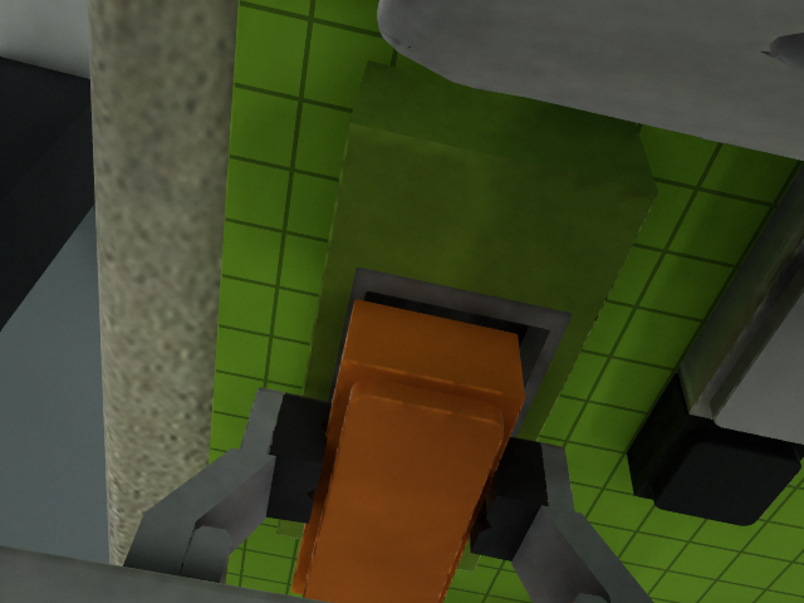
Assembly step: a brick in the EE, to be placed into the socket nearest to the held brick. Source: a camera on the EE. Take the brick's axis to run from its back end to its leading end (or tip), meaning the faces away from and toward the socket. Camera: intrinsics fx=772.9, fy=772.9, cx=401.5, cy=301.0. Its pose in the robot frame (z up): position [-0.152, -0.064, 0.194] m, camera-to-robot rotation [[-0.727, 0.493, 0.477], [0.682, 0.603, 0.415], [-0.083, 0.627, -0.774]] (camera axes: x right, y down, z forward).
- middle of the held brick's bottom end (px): [401, 437]
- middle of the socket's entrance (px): [420, 426]
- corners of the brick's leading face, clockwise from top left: [354, 298], [518, 333], [437, 548], [304, 522]
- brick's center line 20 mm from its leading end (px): [394, 510]
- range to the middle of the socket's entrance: 17.1 cm
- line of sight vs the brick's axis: 43°
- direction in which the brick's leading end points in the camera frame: [0.06, -0.54, 0.84]
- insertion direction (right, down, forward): [0.08, -0.63, 0.77]
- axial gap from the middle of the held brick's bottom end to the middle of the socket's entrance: 5.6 mm
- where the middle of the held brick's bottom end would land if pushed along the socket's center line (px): [403, 417]

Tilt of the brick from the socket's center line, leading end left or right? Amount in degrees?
left, 1°

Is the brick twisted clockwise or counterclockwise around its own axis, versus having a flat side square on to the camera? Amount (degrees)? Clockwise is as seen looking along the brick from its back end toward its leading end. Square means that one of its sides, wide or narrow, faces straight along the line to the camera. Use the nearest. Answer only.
clockwise, 9°

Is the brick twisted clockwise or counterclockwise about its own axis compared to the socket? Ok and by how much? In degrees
0°

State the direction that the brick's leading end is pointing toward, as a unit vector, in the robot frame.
[0.09, 0.06, -0.99]

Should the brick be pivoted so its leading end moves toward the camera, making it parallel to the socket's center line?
yes

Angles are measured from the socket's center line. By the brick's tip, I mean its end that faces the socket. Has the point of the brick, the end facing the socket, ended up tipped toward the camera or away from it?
Away from it

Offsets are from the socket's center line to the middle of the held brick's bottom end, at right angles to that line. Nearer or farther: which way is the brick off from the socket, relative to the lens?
Nearer

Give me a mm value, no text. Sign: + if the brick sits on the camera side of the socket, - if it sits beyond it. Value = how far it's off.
2.3

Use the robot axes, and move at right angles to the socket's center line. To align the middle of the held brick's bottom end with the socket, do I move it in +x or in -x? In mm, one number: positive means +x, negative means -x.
-1.0

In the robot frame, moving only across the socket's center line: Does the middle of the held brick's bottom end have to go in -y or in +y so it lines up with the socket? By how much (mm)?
+y, 4.4 mm

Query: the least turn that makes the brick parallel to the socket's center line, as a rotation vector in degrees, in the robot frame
[-4, 5, 0]

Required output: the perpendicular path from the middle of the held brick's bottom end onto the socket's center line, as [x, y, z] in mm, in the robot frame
[-1.0, 4.4, 0.0]
